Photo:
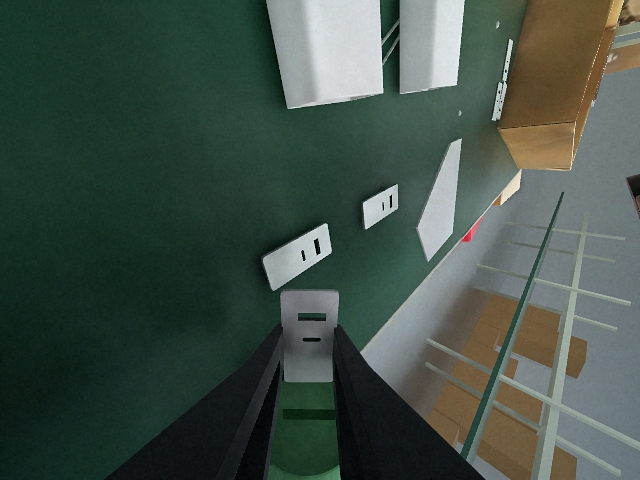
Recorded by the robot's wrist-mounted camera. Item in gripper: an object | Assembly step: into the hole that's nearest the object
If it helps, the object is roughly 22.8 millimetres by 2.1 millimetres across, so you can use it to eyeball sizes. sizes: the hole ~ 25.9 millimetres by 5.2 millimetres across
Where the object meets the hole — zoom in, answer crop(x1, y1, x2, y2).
crop(150, 250, 380, 480)
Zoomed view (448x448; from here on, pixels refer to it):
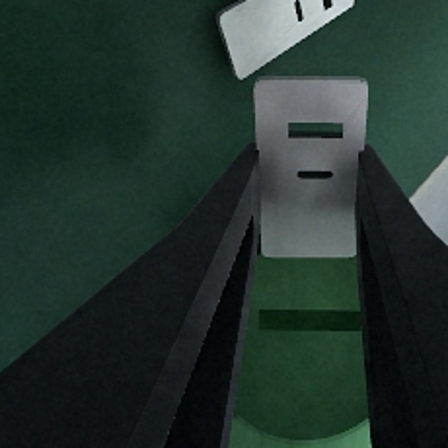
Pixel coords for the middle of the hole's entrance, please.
(308, 320)
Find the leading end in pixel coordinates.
(309, 253)
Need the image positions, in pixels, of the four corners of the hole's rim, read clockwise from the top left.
(258, 309), (360, 310), (361, 331), (255, 329)
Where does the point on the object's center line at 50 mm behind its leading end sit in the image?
(311, 82)
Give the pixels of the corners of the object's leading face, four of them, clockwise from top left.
(263, 249), (355, 249), (356, 257), (262, 257)
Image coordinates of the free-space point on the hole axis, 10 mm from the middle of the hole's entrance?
(308, 289)
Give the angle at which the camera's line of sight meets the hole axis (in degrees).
37 degrees
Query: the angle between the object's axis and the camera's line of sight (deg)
36 degrees
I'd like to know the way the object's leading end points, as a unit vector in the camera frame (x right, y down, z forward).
[-0.03, 0.92, 0.40]
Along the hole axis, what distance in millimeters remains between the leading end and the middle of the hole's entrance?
18.2 mm
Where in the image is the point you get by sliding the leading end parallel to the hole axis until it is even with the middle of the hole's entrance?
(310, 309)
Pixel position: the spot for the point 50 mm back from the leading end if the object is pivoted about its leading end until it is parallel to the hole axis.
(307, 67)
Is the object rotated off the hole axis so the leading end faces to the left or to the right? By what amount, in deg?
left, 1 degree
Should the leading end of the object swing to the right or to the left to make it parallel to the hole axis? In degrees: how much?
right, 1 degree
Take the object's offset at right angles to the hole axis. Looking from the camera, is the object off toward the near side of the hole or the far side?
Far side
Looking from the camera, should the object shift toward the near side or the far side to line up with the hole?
Near side
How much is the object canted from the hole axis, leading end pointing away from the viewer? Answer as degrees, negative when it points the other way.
7
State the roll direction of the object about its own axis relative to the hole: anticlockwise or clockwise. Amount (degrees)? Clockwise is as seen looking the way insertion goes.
anticlockwise, 2 degrees
